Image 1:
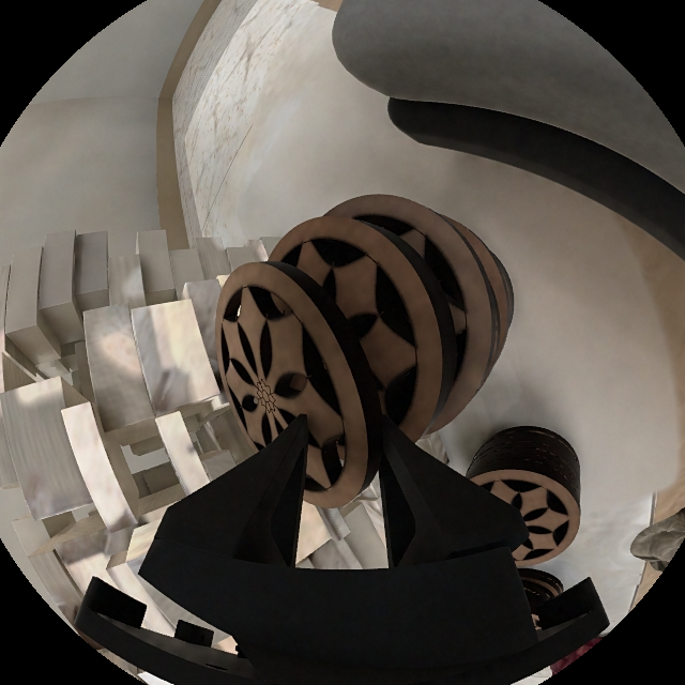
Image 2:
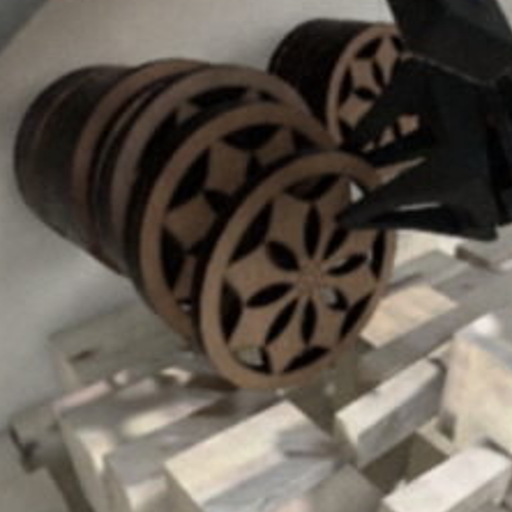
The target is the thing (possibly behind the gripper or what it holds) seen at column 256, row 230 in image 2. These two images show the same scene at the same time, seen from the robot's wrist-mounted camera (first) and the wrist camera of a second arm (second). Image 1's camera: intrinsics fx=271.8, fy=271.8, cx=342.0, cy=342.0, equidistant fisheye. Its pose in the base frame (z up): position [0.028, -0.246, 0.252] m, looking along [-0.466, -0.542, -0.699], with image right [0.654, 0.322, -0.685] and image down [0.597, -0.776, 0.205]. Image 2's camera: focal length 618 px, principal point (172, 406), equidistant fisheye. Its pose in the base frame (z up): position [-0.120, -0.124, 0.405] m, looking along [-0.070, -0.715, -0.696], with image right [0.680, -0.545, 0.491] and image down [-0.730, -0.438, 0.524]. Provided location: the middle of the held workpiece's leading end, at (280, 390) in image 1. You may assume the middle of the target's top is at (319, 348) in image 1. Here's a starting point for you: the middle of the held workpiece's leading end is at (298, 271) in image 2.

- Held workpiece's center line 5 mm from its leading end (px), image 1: (273, 393)
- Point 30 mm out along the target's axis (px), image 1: (271, 363)
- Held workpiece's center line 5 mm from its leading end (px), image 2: (304, 275)
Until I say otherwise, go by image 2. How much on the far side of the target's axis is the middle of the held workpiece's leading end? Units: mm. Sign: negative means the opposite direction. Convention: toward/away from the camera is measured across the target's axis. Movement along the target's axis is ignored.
22.8
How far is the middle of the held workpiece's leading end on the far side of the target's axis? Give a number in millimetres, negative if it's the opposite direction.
22.8
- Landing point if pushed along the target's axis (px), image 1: (307, 380)
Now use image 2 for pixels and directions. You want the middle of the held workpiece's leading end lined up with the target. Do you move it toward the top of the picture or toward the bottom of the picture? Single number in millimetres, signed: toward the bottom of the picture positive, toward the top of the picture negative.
-8.6
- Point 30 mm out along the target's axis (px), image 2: (293, 249)
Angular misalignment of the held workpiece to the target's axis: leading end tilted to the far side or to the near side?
Near side
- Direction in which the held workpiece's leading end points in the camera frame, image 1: [0.69, -0.23, 0.69]
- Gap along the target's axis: 19.3 mm
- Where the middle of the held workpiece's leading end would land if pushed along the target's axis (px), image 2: (276, 258)
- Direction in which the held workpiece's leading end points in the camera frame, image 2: [-0.51, -0.53, 0.68]
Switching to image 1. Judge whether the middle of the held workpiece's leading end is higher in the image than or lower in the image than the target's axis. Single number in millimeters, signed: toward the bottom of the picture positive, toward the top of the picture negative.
14.2
